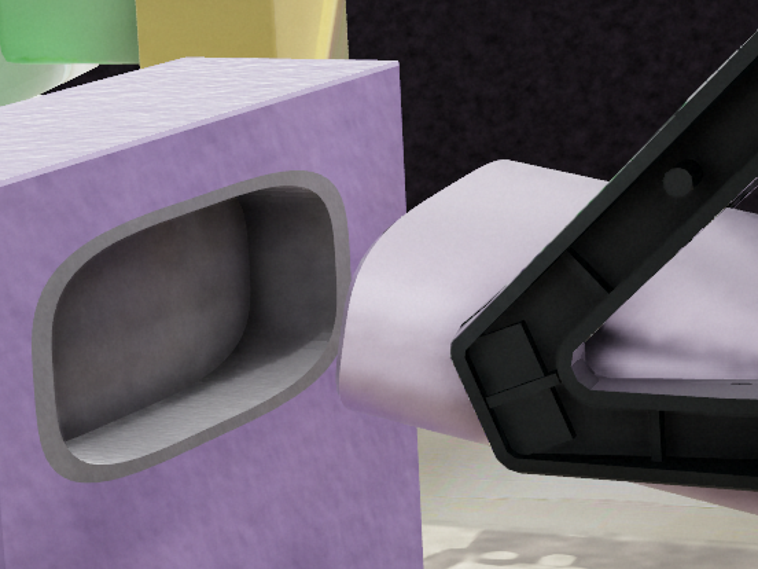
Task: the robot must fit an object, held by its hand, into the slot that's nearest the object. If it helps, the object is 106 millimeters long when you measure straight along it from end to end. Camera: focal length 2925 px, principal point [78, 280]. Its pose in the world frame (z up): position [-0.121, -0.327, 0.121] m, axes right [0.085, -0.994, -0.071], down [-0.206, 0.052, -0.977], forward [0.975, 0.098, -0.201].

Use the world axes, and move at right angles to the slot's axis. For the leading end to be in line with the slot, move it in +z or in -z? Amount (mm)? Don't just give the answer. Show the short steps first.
Move down in the image ≈ 6.2 mm, along [-0.21, 0.12, -0.97]
Move away from the camera ≈ -12.5 mm, along [0.84, -0.48, -0.24]
z: 6.2 × -0.97 + -12.5 × -0.24 = -3.0 mm
Answer: -z, 3.0 mm
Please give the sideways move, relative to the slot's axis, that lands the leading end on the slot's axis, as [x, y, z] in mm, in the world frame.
[-11.8, 6.7, -3.0]
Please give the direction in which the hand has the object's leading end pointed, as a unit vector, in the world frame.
[0.36, 0.91, 0.20]
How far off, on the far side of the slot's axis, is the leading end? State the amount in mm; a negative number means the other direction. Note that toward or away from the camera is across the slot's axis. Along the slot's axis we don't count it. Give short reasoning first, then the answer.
Leading end at [420, 275], slot at [204, 318]
Gap along the axis ≈ 19.0 mm
Pushed straight in, it lands at [268, 266]
Its miss has a component of 59.7 px away from the camera
Scale that way ≈ 4.79 px/mm
Offset = 59.7 / 4.79 = 12.5 mm
Answer: 12.5
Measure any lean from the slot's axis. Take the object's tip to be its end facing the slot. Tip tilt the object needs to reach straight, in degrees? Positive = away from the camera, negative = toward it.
+11°
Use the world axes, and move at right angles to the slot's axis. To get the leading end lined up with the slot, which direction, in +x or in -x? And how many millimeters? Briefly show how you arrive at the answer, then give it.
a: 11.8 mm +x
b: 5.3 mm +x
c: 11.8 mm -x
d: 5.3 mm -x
Move down in the image ≈ 6.2 mm, along [-0.21, 0.12, -0.97]
Move away from the camera ≈ -12.5 mm, along [0.84, -0.48, -0.24]
x: 6.2 × -0.21 + -12.5 × 0.84 = -11.8 mm
Answer: c
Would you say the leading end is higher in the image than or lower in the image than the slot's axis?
higher
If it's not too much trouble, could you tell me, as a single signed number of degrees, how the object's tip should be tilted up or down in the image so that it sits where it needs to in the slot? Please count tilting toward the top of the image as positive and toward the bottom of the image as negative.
-9°
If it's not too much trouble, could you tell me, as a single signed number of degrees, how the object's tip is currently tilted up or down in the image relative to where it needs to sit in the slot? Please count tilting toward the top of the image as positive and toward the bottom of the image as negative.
+9°
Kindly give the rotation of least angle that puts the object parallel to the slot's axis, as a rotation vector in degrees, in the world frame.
[-10, 6, -8]
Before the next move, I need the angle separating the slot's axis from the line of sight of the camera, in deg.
58°
